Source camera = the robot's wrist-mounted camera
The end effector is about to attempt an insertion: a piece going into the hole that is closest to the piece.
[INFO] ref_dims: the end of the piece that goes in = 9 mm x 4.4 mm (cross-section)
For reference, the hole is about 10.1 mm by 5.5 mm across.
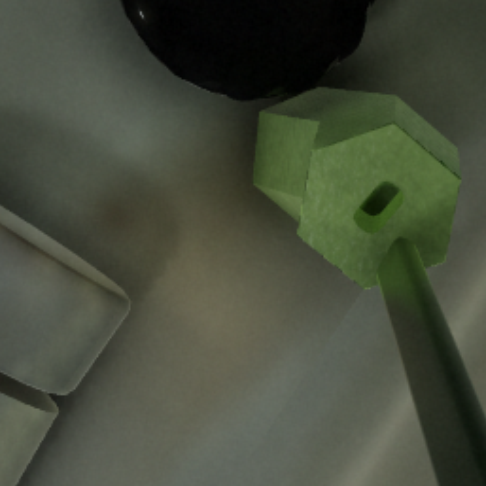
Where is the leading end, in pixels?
[395, 259]
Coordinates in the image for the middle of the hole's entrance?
[378, 207]
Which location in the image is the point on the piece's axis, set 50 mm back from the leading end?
[421, 333]
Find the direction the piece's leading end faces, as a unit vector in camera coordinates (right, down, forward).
[-0.16, -0.30, 0.94]
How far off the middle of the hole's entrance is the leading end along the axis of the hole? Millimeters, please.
Hard to tell when looking along the axis: about 0 to 29 mm. A side view would settle it.
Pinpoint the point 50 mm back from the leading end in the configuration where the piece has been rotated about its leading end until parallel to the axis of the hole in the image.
[391, 341]
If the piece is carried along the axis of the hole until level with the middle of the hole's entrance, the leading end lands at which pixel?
[395, 254]
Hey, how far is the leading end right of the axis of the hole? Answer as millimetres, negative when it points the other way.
2.7
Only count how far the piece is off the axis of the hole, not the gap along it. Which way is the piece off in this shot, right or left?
It's off to the right.
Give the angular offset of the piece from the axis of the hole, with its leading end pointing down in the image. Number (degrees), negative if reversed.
1
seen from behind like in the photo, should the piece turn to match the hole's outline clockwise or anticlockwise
clockwise
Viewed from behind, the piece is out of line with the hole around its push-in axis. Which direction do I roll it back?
Clockwise
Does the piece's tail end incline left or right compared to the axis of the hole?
right
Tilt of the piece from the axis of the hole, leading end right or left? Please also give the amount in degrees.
left, 5 degrees
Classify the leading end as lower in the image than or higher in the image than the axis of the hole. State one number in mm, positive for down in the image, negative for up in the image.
8.8
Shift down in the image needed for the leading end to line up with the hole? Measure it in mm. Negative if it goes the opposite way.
-8.8
